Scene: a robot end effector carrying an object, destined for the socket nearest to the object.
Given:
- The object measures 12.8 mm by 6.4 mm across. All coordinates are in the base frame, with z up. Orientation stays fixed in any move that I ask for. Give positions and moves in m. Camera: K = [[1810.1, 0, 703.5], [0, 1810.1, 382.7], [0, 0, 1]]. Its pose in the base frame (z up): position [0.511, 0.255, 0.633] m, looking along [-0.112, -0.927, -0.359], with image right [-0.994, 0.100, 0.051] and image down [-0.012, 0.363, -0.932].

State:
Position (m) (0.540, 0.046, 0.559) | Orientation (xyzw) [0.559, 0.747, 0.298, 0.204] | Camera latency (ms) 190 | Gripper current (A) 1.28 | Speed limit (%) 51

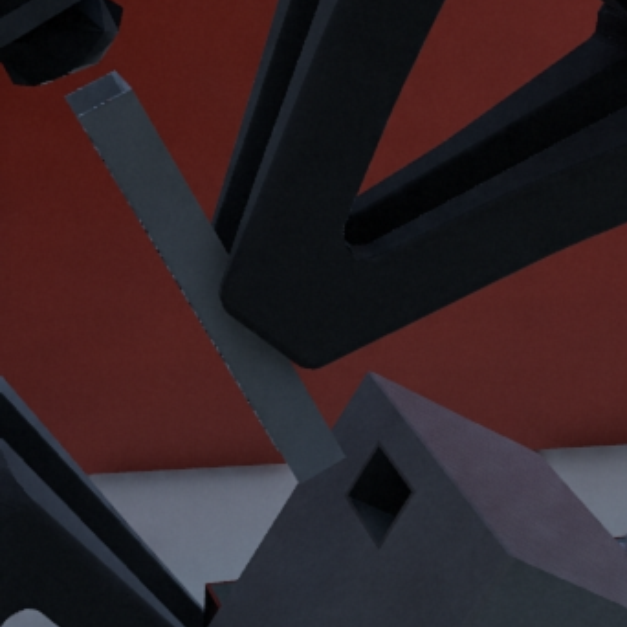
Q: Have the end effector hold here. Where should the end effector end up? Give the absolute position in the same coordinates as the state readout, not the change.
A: (0.540, 0.046, 0.559)
